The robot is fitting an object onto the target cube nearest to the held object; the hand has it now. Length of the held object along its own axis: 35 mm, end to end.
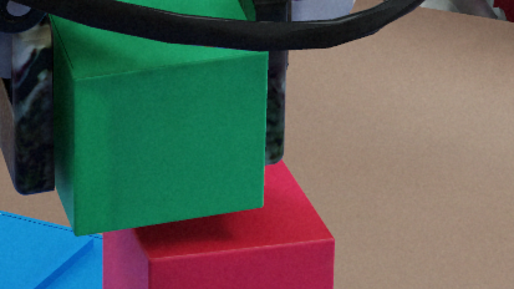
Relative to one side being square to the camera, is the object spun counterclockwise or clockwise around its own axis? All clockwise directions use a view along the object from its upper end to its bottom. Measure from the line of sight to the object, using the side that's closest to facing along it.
Counterclockwise

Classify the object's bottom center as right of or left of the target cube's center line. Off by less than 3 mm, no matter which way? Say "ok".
Left

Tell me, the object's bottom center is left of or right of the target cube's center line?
Left

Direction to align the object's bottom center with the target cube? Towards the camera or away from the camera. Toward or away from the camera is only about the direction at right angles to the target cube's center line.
Away

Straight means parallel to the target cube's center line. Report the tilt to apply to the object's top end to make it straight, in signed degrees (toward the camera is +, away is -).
-12°
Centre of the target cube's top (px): (217, 206)
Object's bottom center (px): (145, 165)
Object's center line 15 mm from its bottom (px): (145, 99)
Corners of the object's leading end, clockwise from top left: (29, 123), (212, 96), (264, 208), (74, 238)
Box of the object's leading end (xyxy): [29, 96, 264, 238]
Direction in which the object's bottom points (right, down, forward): [-0.06, 0.77, 0.63]
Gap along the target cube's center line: 8.8 mm
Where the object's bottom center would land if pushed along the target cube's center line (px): (145, 208)
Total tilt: 12 degrees
